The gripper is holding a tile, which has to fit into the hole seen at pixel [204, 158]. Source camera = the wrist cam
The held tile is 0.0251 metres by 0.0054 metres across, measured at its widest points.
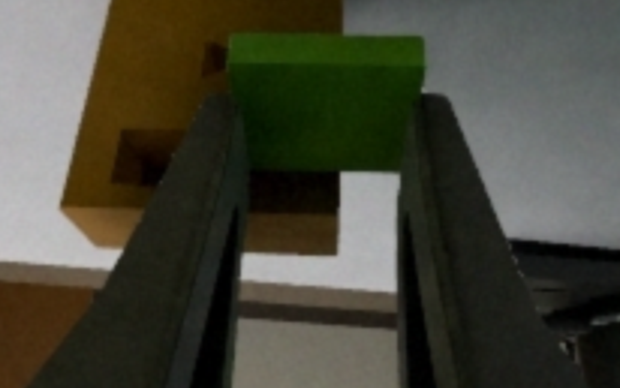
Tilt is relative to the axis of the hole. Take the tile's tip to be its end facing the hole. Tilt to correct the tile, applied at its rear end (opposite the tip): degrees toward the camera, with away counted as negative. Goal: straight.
7°
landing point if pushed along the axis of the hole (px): (323, 168)

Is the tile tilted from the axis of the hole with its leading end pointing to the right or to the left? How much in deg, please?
3° left
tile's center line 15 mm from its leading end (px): (325, 98)
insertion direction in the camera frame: [0.05, 0.50, 0.87]
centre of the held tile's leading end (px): (323, 157)

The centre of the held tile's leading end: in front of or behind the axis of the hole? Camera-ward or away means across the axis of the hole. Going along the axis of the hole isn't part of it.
in front
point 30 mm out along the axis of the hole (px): (164, 52)
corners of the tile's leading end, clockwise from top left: (246, 142), (402, 145), (404, 174), (243, 170)
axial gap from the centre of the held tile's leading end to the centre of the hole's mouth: 4 mm
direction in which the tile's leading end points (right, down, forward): [0.03, 0.60, 0.80]
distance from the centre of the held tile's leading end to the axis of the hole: 20 mm
